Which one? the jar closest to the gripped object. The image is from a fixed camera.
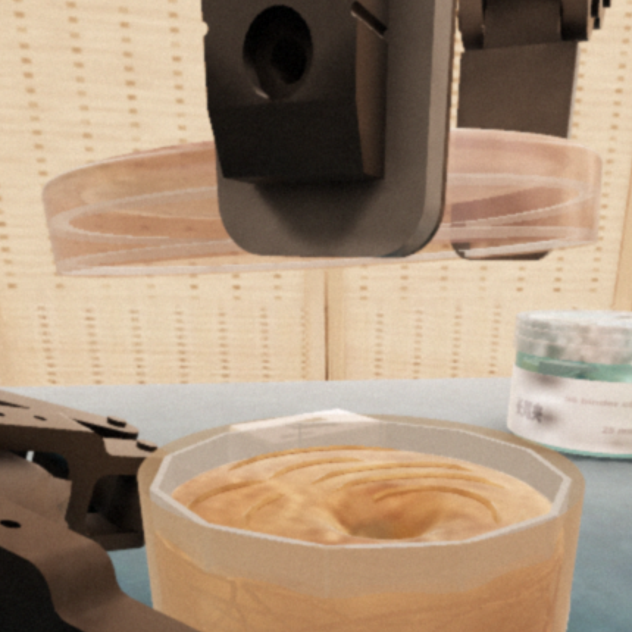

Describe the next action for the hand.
Swing the gripped object's back end 4° to the right and 2° toward the viewer, pivoting on its leading end. Move the gripped object 0.62 cm to the right. Then push it straight on.
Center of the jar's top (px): (360, 466)
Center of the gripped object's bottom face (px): (329, 262)
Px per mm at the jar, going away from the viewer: 1.5
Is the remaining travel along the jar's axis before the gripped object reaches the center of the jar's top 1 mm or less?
No
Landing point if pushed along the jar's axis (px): (328, 468)
